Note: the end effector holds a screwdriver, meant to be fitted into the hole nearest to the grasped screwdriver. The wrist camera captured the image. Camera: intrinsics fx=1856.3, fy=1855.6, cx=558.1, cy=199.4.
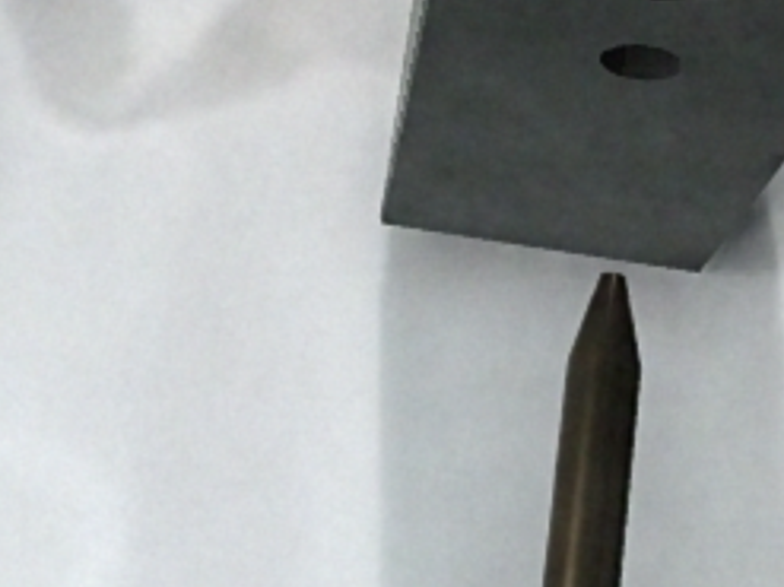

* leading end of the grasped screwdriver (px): [612, 275]
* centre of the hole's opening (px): [641, 62]
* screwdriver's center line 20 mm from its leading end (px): [585, 539]
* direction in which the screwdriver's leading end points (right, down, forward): [0.11, -0.95, 0.30]
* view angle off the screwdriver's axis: 75°
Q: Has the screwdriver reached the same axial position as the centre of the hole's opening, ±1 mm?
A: no
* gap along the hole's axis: 17 mm
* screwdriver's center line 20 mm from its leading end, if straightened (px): [585, 537]
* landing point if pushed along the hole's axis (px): [633, 73]
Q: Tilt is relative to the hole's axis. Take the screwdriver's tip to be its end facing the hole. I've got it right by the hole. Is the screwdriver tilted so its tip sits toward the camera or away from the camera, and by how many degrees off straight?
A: Tip toward the camera, 3°
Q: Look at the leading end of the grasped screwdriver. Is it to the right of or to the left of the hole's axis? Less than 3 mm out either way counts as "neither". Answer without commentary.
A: neither
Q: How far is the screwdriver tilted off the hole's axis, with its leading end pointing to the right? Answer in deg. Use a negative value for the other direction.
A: 0
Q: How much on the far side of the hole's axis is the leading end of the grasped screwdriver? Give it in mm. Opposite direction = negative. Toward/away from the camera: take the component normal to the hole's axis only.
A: 2
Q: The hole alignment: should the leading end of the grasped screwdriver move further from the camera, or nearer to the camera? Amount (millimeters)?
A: nearer, 2 mm
